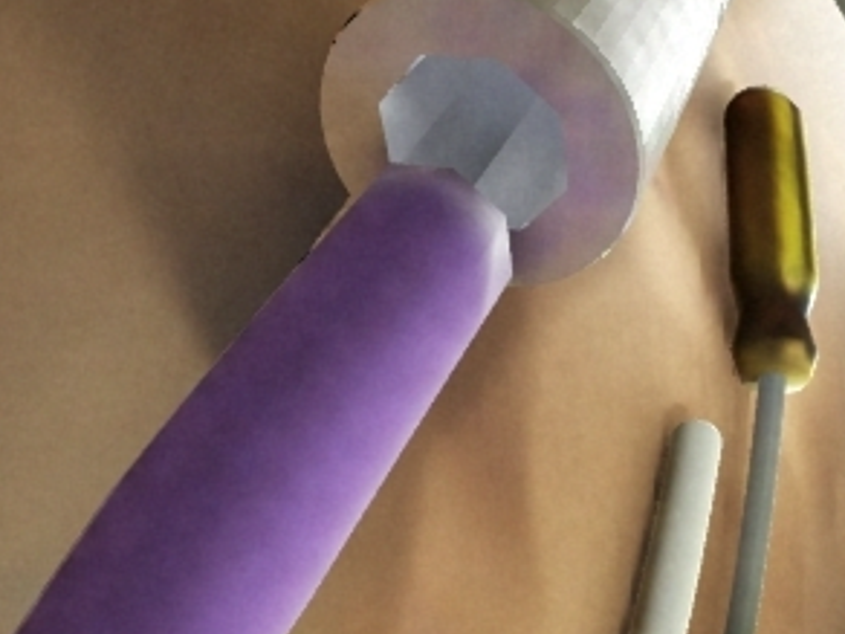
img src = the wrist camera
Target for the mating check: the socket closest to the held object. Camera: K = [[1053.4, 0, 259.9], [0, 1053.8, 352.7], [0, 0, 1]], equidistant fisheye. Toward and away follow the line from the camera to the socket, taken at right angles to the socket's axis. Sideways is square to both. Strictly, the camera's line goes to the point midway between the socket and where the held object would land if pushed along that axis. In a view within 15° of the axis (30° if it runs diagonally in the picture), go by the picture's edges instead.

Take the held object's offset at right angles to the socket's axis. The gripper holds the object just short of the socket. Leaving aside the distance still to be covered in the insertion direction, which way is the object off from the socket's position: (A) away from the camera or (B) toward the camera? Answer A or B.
A
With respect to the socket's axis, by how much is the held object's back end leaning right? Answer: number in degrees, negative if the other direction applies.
0
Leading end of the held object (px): [433, 235]
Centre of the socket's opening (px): [471, 145]
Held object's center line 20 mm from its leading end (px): [305, 411]
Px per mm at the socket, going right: 14.3
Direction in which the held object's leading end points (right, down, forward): [0.50, -0.61, 0.61]
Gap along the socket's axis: 1.7 mm
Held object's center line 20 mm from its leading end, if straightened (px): [302, 411]
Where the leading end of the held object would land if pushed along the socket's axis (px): [442, 223]
